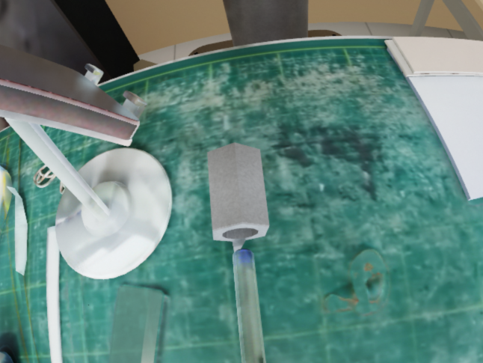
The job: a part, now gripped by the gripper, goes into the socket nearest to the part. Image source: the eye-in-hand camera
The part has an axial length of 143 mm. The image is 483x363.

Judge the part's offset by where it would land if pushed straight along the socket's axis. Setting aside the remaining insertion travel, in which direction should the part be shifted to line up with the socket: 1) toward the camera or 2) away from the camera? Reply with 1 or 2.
1
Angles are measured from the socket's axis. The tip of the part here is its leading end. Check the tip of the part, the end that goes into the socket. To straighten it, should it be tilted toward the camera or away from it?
Toward the camera
